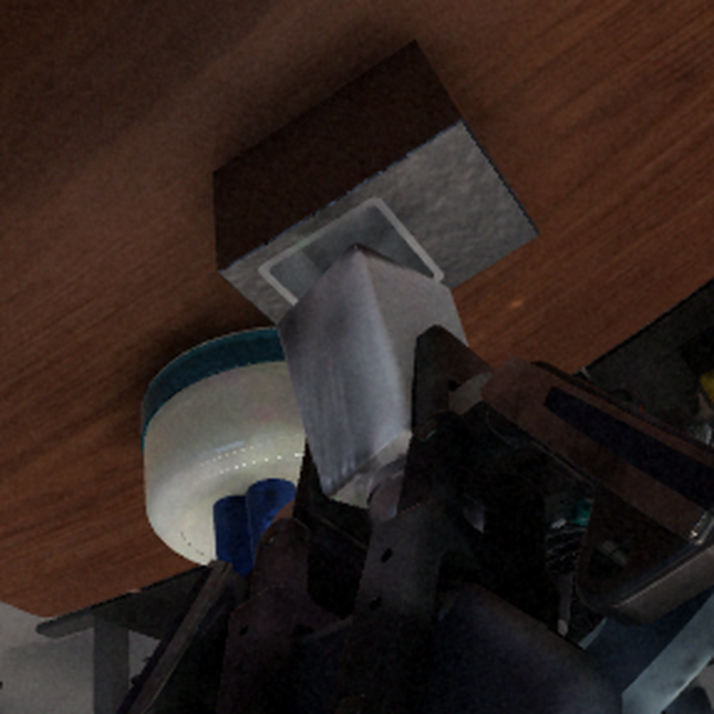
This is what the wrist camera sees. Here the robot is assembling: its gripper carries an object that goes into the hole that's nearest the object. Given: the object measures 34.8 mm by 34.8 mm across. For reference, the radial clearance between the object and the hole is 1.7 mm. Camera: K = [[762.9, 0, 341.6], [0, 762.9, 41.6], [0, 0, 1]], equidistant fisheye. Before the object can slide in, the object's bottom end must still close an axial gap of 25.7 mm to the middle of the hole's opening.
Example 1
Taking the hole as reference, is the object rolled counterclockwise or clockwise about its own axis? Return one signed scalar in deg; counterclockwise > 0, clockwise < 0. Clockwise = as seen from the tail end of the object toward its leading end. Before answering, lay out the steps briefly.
Across its leading end, its midline runs from (324, 345) to (405, 263)
Matched to the hole, that would run from (310, 336) to (418, 273)
So it's rolled about 19° counterclockwise
Answer: 19
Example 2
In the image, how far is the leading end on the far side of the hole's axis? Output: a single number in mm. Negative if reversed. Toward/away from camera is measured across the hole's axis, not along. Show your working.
Leading end at (363, 306), hole at (353, 274)
Gap along the axis ≈ 25.7 mm
Pushed straight in, it lands at (346, 246)
Its miss has a component of 28.6 px toward the camera
Scale that way ≈ 2.45 px/mm
Offset = 28.6 / 2.45 = 11.7 mm
Answer: -11.7
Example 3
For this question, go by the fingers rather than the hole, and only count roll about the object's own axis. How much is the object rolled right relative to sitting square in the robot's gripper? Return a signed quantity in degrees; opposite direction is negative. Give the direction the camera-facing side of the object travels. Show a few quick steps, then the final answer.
Across its leading end, its midline runs from (324, 345) to (405, 263)
Square in the fingers, that would run from (319, 343) to (409, 266)
So it's rolled about 6° left
Answer: -6
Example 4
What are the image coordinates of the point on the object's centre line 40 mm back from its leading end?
(397, 420)
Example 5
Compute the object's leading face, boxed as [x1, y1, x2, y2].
[273, 237, 451, 364]
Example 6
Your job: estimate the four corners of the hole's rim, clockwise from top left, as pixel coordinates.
(265, 269), (374, 203), (436, 276), (336, 335)
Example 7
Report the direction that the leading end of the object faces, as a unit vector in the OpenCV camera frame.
[-0.17, -0.40, 0.90]
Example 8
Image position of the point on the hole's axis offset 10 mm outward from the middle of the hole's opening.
(360, 296)
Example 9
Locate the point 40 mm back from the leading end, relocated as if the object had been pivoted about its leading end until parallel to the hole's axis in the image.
(396, 422)
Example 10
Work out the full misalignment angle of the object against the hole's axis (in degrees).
1 deg
